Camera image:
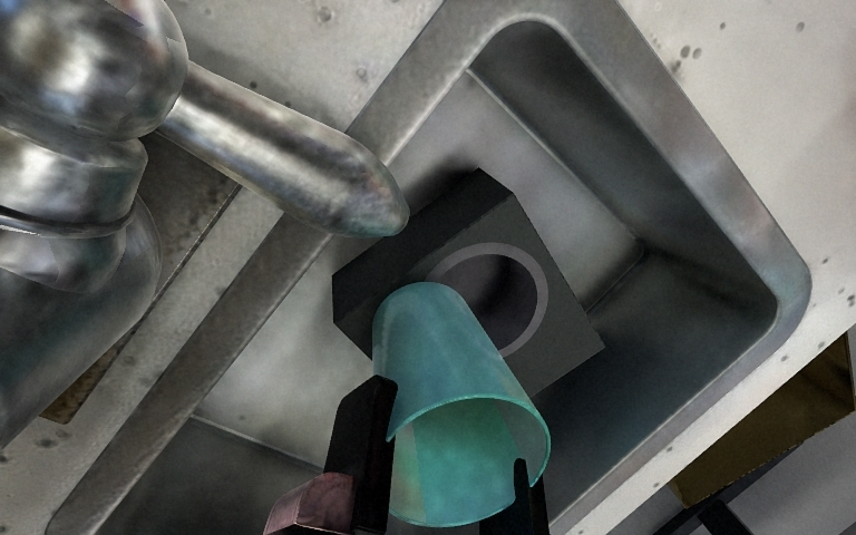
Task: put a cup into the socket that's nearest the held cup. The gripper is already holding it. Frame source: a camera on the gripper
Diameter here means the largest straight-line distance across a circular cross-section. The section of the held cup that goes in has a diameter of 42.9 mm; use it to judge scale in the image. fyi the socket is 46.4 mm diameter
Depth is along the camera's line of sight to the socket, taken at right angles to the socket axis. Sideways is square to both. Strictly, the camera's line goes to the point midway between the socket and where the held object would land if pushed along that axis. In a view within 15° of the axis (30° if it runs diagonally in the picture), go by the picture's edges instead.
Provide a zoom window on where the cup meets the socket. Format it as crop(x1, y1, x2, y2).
crop(290, 120, 650, 480)
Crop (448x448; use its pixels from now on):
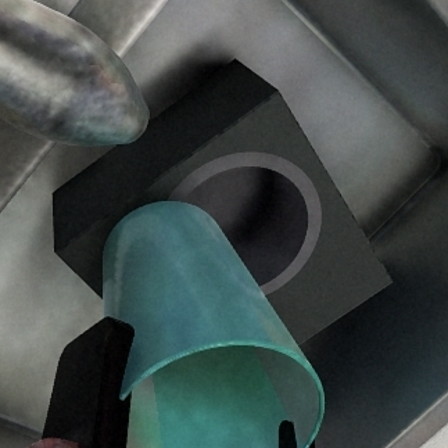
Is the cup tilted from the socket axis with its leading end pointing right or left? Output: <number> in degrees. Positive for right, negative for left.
1
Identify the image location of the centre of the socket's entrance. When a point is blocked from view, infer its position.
(240, 233)
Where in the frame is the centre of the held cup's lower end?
(163, 253)
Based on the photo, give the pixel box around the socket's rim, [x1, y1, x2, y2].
[170, 166, 308, 293]
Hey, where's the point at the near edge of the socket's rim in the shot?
(214, 174)
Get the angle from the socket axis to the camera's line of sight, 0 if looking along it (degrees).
36 degrees
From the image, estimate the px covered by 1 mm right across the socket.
3.2
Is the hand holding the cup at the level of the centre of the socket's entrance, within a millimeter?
Yes
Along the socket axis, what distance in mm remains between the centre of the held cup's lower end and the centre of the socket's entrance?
0.5 mm
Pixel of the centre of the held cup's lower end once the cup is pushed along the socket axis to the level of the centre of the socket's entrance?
(163, 253)
